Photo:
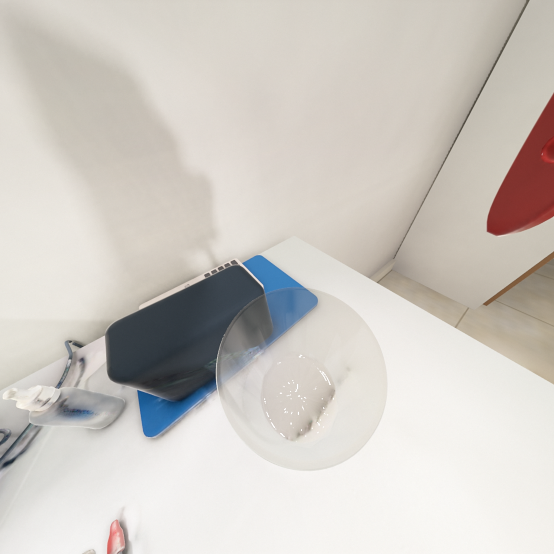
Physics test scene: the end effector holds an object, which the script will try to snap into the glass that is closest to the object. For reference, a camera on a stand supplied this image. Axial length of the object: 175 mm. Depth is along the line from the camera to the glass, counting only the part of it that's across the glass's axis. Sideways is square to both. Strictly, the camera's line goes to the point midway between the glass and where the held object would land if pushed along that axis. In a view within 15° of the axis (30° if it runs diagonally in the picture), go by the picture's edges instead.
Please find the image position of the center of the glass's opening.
[296, 347]

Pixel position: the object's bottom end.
[500, 233]

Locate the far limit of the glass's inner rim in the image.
[327, 295]

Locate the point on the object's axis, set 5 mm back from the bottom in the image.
[522, 208]

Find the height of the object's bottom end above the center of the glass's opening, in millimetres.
64.7

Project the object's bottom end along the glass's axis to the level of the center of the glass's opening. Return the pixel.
[384, 352]

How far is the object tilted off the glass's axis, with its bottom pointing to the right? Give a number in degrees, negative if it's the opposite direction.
2

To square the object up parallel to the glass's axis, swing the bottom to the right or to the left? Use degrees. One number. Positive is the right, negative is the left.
-2

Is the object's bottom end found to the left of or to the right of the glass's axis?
Right

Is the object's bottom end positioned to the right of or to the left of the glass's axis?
Right

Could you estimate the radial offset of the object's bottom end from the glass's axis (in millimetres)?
42.3
